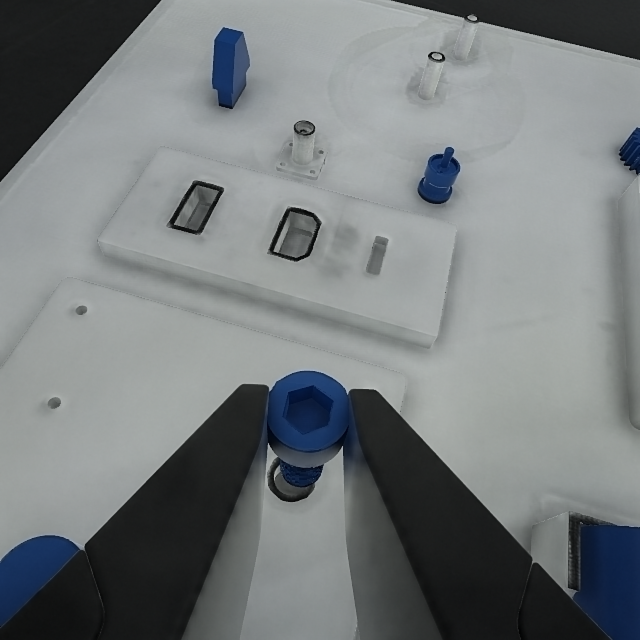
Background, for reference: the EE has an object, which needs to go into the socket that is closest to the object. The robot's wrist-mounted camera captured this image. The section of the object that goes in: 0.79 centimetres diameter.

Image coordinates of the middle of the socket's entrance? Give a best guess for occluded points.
(291, 477)
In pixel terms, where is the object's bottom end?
(301, 466)
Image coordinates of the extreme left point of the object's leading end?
(279, 466)
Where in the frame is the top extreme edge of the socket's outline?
(292, 459)
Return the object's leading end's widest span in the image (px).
43 px
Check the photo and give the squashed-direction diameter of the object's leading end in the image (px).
42 px
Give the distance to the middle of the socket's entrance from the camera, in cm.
14.0 cm
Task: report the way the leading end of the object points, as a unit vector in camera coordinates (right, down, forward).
[-0.07, 0.54, 0.84]
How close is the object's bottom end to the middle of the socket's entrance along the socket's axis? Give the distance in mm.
Unclear from nearly end-on: about 37 to 52 mm. A look from the side would help.
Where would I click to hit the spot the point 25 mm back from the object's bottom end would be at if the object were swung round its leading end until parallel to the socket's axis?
(311, 419)
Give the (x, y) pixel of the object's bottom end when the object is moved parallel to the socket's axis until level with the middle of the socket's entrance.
(292, 509)
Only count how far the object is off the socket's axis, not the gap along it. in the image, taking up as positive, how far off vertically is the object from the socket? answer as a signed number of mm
-8 mm
